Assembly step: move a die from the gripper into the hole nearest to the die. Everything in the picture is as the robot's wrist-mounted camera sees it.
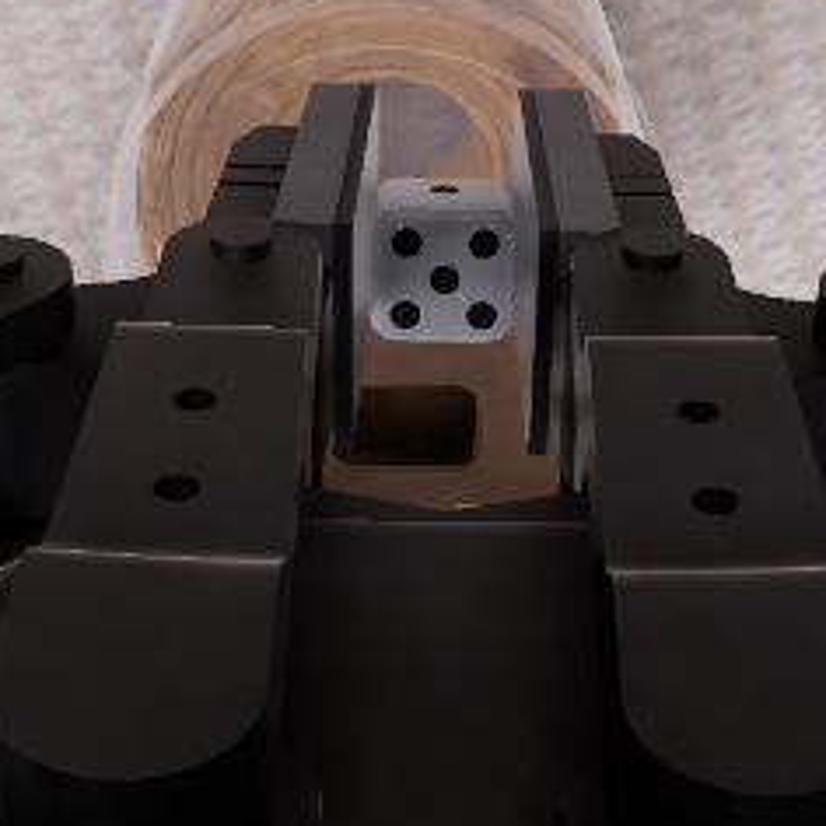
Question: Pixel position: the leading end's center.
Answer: [440, 324]
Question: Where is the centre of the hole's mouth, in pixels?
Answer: [406, 423]
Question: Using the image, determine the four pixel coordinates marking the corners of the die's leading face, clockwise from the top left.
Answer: [373, 302], [502, 303], [512, 348], [371, 347]
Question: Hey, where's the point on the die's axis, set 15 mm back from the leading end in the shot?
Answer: [443, 192]
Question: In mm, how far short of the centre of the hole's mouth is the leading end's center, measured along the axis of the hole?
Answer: 10.2 mm
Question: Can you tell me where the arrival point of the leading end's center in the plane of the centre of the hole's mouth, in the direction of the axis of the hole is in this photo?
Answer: [438, 403]
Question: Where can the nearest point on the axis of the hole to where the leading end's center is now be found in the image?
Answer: [407, 344]
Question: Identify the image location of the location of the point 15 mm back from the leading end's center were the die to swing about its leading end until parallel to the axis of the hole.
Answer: [442, 200]
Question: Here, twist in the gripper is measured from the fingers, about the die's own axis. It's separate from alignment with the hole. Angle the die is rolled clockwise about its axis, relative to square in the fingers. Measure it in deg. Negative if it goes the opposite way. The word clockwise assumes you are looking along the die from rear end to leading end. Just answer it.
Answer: -2
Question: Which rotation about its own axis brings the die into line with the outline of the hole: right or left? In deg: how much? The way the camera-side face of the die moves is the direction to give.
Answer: Right, 2°
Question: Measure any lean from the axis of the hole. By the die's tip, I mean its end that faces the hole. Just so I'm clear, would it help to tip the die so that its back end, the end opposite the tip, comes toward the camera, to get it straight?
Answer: Yes
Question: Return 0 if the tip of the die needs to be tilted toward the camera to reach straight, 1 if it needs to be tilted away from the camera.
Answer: 1
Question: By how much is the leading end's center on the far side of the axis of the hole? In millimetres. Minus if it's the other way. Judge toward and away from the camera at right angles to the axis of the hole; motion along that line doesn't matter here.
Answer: +4.4
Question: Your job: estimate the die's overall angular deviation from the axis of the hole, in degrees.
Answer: 10°
